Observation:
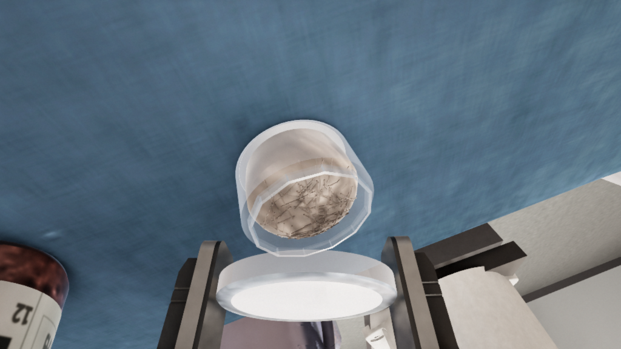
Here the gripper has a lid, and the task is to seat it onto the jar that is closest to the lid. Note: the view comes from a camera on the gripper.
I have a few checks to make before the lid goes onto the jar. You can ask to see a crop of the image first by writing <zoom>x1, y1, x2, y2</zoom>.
<zoom>190, 29, 510, 349</zoom>
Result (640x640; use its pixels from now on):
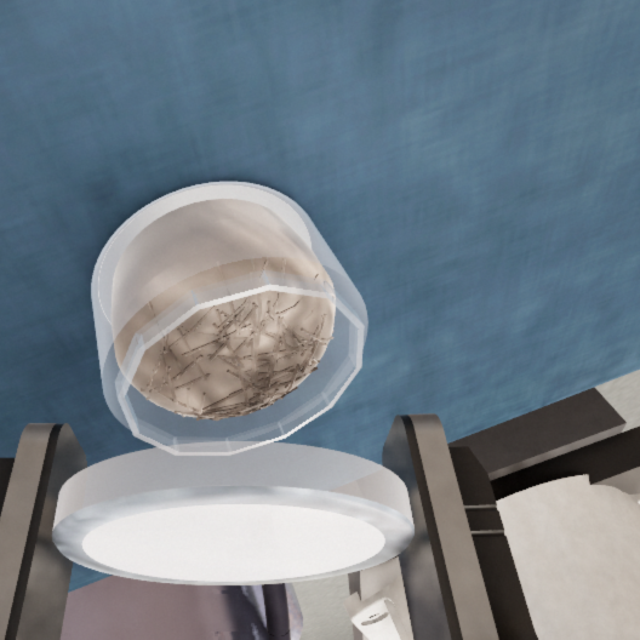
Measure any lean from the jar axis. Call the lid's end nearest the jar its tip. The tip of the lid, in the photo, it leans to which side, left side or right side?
right
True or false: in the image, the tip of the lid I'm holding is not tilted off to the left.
True
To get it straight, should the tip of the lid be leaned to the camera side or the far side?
Lean it 8° to the far side.
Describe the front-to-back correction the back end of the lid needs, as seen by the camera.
Leaning toward the camera
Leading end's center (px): (233, 508)
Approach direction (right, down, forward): [-0.28, -0.66, 0.70]
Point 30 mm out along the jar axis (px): (295, 509)
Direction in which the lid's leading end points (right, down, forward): [-0.01, -0.80, 0.60]
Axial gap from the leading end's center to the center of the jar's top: 26.6 mm
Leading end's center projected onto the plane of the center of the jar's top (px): (200, 394)
